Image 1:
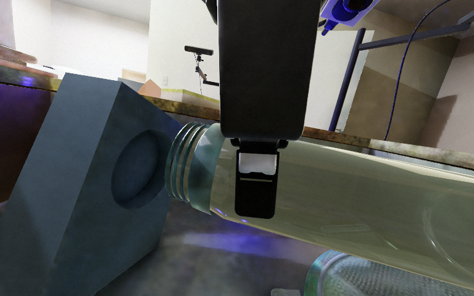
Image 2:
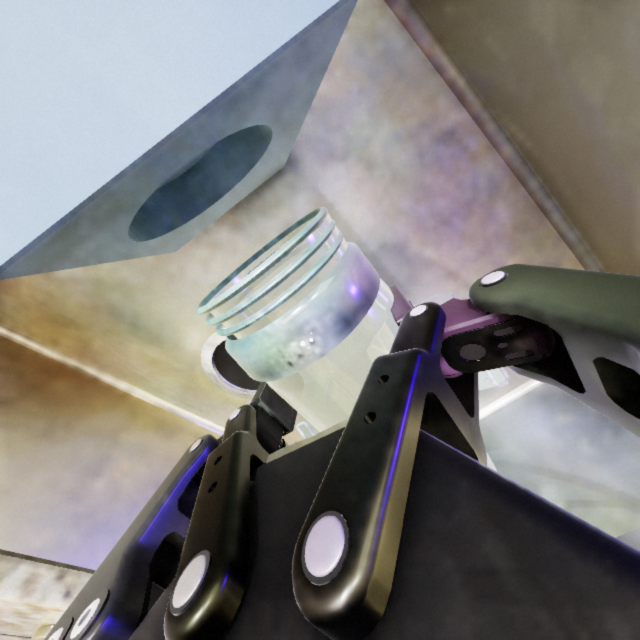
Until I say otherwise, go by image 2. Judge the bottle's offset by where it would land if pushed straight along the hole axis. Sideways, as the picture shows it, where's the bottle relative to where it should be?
Too far left
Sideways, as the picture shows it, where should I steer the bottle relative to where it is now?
Further right
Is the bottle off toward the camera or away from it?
toward
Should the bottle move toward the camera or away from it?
away
